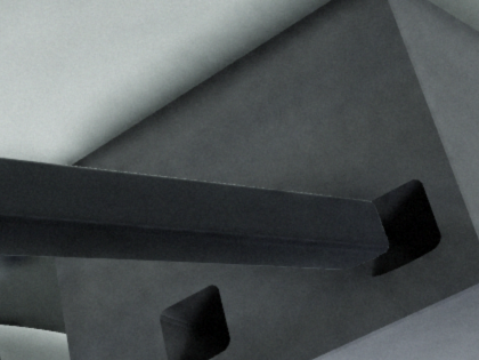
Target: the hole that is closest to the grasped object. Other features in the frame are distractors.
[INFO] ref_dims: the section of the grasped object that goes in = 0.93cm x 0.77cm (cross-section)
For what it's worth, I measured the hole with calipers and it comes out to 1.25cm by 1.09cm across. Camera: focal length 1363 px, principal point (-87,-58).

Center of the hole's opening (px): (394,229)
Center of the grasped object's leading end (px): (359,236)
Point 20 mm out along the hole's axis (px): (307,189)
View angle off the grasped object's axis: 33°
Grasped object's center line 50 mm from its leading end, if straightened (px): (109,127)
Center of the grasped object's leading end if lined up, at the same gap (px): (368,217)
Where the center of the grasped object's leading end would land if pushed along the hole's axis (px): (385,247)

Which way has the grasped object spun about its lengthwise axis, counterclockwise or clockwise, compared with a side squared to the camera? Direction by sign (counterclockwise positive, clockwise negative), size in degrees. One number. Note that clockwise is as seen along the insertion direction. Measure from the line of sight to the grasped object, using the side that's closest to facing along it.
25

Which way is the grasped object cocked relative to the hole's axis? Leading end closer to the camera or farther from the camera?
Farther

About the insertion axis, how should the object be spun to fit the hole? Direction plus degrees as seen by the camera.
CCW 4°

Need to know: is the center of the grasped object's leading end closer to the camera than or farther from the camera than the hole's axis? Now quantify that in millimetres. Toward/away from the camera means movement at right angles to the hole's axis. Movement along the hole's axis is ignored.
Farther, 0.2 mm

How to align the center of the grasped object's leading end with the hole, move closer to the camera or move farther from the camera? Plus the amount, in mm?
Closer, 0.2 mm

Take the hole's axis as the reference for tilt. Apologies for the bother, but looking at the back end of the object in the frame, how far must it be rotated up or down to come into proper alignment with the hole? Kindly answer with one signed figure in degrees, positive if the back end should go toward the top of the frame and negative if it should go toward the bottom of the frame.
+11°

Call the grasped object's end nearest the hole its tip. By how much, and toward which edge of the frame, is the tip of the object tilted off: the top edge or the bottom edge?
11° toward the top edge
